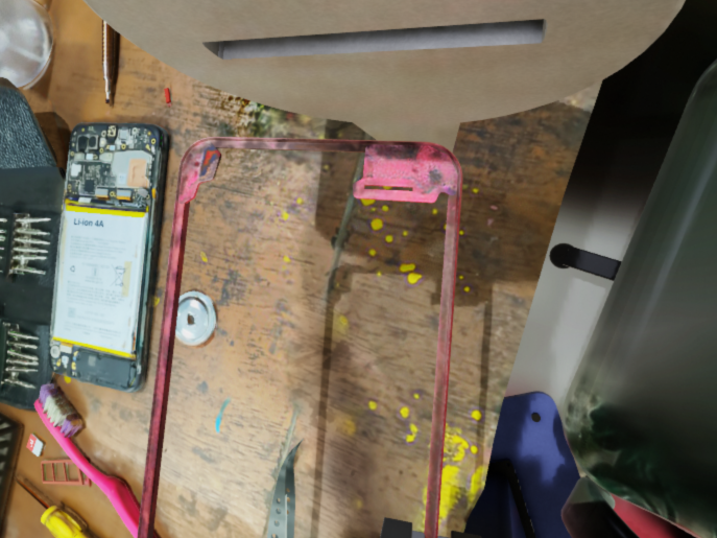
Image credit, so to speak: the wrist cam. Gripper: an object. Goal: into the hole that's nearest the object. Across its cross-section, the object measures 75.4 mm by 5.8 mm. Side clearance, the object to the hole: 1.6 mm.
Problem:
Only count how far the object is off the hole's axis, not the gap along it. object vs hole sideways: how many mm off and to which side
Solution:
7 mm, left
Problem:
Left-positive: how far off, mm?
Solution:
7 mm
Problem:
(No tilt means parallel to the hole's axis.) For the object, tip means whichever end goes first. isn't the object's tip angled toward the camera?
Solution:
no
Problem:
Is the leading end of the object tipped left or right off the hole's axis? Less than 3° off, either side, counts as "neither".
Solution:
neither
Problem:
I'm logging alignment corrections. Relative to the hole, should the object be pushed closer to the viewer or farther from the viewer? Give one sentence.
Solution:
It should be pushed closer to the viewer.
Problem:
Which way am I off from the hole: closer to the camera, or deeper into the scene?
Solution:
Deeper into the scene.
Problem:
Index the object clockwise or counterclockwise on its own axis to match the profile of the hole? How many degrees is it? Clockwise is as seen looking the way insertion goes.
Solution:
counterclockwise, 8°
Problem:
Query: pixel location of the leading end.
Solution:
(316, 140)
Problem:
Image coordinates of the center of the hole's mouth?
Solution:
(356, 42)
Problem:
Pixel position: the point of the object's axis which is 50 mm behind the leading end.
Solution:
(298, 332)
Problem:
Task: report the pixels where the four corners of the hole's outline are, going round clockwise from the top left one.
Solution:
(199, 42), (549, 18), (543, 42), (221, 59)
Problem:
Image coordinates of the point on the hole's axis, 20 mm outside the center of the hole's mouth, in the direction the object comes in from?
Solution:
(346, 130)
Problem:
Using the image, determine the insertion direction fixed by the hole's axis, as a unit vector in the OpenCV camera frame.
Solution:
[0.11, -0.99, 0.00]
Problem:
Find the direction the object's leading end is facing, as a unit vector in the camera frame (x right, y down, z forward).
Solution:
[0.09, -0.99, 0.06]
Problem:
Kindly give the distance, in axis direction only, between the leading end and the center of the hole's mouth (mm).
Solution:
19 mm
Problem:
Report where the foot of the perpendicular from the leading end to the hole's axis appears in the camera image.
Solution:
(346, 127)
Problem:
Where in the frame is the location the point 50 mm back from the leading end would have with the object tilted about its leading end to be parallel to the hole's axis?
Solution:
(295, 330)
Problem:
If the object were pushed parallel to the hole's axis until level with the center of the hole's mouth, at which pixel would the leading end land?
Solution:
(324, 68)
